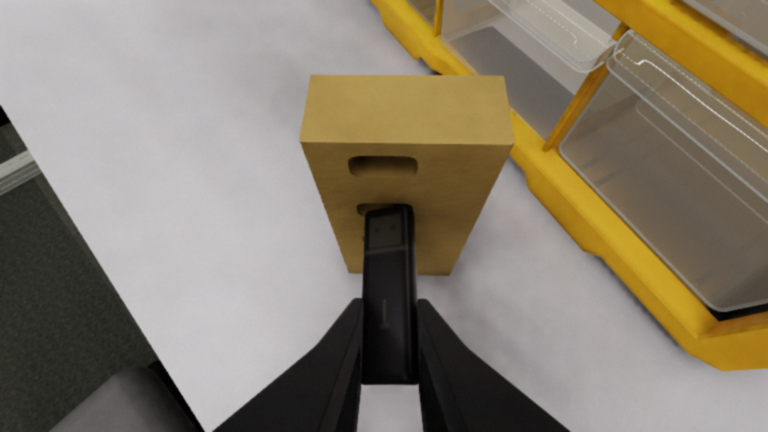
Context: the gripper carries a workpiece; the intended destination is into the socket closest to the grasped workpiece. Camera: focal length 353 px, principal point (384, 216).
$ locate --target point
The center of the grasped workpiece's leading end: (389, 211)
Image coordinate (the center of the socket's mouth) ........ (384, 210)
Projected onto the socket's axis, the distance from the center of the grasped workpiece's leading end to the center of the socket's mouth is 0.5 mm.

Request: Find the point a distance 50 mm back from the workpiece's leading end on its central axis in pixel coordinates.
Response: (389, 354)
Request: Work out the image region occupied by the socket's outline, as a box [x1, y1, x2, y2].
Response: [356, 203, 412, 217]
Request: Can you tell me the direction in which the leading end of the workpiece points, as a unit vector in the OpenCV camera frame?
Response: [0.01, -0.89, 0.46]
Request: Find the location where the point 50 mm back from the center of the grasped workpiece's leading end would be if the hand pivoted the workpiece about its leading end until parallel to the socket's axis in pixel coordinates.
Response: (385, 354)
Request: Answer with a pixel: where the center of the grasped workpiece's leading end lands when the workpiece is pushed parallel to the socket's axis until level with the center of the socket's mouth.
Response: (389, 210)
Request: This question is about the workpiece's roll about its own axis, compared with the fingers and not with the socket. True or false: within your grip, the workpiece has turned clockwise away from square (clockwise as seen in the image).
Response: False
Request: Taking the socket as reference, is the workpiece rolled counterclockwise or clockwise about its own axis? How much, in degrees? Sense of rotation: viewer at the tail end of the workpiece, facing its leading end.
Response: Counterclockwise, 20°
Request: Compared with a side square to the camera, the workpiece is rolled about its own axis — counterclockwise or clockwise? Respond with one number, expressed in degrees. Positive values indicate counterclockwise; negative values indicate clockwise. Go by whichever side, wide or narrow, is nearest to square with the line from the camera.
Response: 21
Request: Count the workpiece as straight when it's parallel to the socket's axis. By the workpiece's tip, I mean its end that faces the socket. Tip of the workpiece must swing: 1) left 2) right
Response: 2
